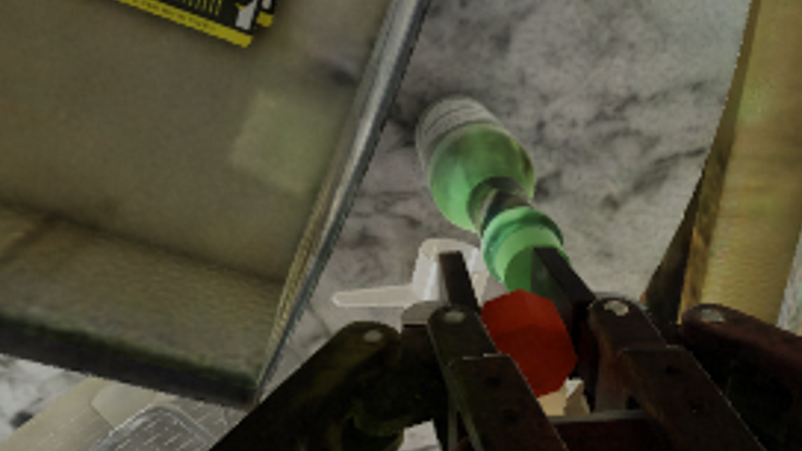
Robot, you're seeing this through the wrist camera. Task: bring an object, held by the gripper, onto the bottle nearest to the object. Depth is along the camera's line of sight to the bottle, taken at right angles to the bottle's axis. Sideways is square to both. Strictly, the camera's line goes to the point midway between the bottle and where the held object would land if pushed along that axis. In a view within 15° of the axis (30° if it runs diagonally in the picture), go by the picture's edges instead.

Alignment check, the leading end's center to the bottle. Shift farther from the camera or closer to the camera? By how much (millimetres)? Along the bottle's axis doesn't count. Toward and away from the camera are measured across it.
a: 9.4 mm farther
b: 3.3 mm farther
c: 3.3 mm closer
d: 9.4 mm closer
a

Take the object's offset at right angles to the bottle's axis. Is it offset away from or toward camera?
Toward

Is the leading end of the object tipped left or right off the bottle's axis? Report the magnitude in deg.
Right, 2 degrees

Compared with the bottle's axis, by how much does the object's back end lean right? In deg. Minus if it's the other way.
-2
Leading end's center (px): (516, 330)
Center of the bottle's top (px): (538, 274)
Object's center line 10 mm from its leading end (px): (525, 355)
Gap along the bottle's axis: 32.6 mm
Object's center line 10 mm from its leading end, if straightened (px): (527, 354)
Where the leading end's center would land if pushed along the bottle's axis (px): (489, 269)
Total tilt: 2 degrees
